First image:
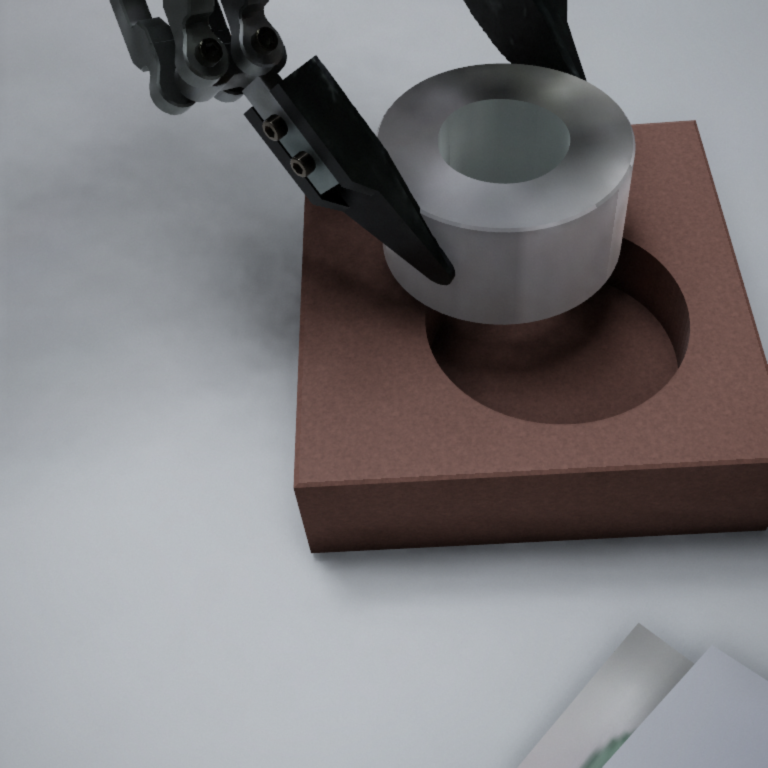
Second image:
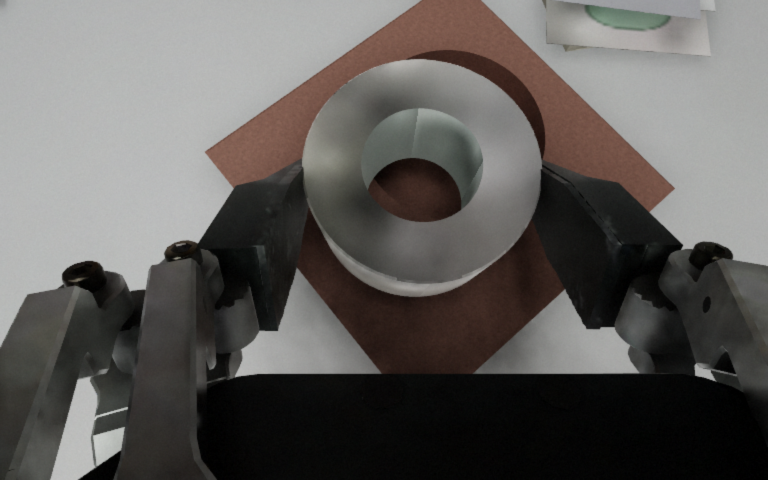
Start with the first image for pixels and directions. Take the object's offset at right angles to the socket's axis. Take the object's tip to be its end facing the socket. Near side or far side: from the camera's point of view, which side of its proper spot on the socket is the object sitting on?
Far side
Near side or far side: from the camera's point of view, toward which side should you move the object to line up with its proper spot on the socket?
Near side
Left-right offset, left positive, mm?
15 mm
